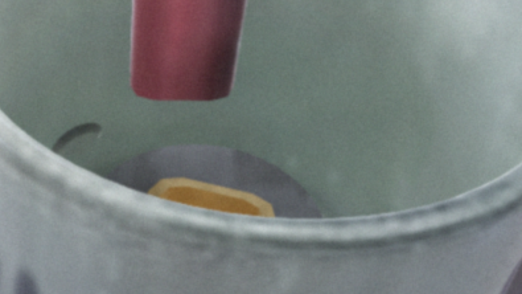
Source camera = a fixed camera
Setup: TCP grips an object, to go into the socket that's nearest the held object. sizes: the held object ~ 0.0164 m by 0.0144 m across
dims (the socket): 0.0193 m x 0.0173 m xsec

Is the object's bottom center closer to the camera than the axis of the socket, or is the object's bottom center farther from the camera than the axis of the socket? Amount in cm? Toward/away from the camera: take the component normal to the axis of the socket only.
1.0 cm farther

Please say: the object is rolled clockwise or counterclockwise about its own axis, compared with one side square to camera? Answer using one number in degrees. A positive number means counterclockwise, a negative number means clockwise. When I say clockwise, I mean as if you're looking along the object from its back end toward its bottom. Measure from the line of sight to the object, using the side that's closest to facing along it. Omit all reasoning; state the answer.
+5

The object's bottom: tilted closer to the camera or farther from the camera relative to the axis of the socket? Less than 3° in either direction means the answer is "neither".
neither

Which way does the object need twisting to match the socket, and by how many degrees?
Clockwise, 16°
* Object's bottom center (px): (180, 72)
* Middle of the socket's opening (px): (204, 225)
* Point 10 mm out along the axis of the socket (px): (212, 185)
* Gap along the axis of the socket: 2.5 cm
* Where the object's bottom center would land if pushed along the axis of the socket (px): (167, 181)
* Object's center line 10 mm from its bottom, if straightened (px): (187, 18)
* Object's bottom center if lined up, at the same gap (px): (225, 117)
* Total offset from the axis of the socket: 1.3 cm
